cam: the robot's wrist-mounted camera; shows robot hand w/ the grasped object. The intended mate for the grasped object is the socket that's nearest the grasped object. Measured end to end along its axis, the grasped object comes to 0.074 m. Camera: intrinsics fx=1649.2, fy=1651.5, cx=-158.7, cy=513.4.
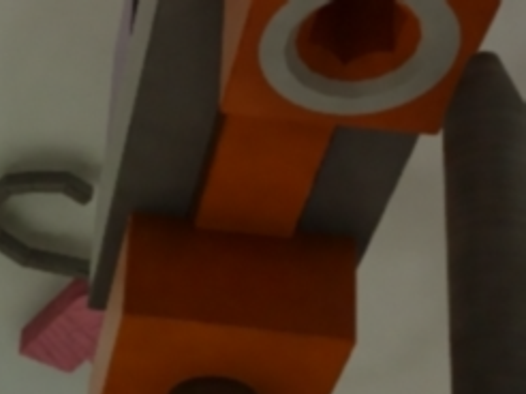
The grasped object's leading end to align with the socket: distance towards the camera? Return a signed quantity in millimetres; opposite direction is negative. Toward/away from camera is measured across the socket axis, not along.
-0.8
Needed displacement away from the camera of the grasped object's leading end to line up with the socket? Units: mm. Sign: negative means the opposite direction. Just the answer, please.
0.8
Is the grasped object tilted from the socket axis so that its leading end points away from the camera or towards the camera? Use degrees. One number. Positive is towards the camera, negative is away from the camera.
15
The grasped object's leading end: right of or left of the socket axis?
Right
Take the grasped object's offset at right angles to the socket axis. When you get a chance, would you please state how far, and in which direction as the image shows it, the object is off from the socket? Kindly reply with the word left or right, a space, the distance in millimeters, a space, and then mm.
right 8.9 mm
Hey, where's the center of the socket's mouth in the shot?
[357, 48]
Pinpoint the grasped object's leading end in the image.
[482, 55]
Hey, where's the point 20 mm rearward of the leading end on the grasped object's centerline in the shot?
[492, 307]
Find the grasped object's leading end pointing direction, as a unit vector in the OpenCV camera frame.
[0.05, -0.97, 0.23]
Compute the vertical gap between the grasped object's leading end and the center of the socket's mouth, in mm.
2.9 mm
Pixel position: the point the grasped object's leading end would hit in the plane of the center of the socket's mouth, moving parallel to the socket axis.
[480, 26]
